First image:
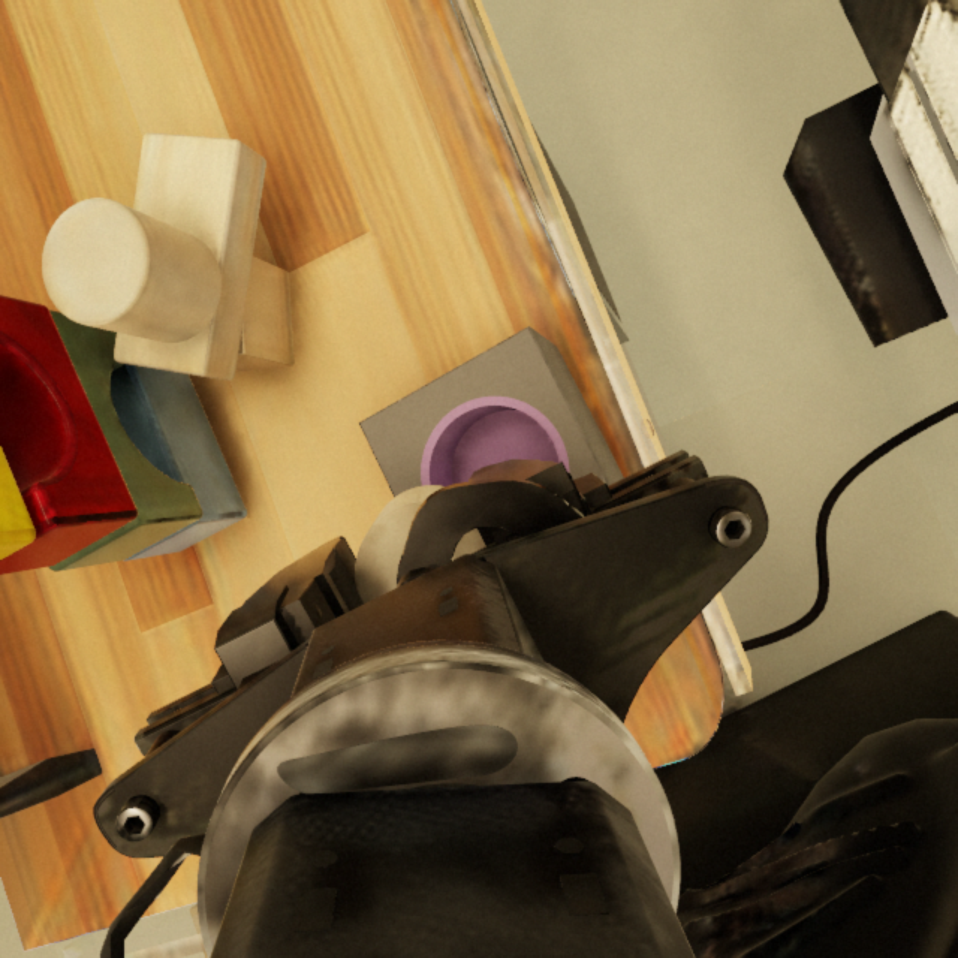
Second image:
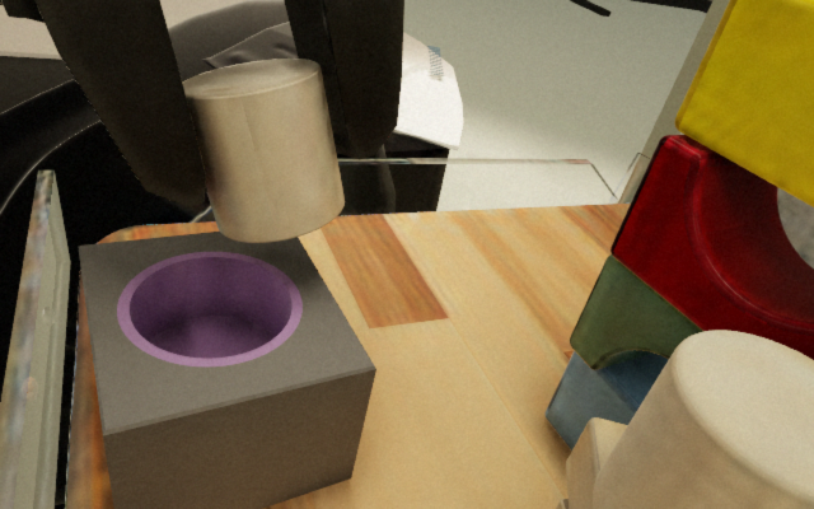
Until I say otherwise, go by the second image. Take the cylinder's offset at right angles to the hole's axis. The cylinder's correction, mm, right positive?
-13.3 mm
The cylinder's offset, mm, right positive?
13.3 mm
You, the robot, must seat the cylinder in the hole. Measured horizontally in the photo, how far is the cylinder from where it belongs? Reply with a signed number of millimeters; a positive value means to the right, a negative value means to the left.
+13.3 mm
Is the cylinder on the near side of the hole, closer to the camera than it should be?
No
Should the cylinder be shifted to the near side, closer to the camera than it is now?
Yes
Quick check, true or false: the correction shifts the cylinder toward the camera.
True
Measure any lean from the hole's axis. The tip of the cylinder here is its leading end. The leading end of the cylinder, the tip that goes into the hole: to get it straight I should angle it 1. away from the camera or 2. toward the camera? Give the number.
1
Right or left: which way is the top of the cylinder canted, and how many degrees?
Left, 16 degrees
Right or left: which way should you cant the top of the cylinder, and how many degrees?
Right, 16 degrees
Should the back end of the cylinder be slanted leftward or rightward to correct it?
It should be slanted rightward.
